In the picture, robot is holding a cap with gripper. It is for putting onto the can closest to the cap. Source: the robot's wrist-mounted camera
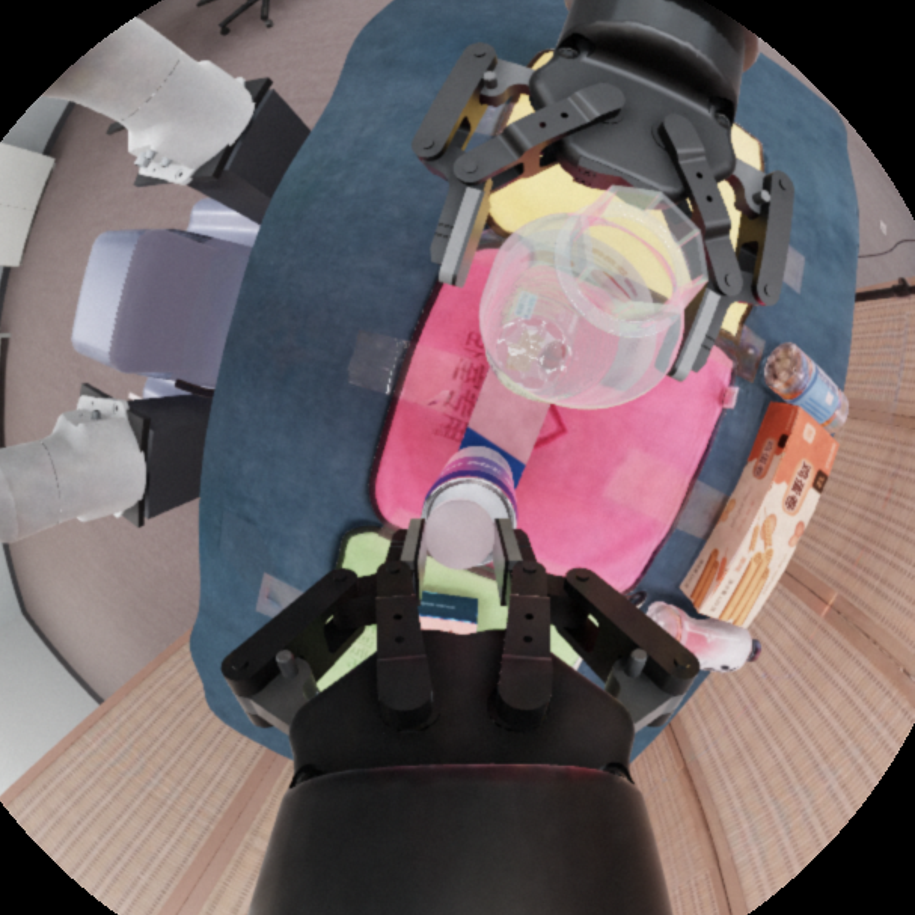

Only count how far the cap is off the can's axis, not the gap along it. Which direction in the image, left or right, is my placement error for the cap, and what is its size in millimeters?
Left, 3.8 mm
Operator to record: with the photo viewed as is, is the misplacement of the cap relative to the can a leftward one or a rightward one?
Leftward
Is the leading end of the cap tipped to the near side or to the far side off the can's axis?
Far side
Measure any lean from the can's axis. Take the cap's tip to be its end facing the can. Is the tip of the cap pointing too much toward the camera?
No
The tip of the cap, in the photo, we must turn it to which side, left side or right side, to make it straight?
right
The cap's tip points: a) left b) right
a
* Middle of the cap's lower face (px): (458, 531)
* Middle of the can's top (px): (468, 522)
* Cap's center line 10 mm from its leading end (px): (459, 533)
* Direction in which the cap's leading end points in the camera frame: [0.03, 0.02, 1.00]
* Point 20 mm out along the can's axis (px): (465, 537)
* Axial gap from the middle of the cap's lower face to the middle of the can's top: 17.9 mm
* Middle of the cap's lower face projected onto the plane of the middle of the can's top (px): (462, 518)
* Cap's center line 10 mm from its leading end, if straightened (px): (456, 538)
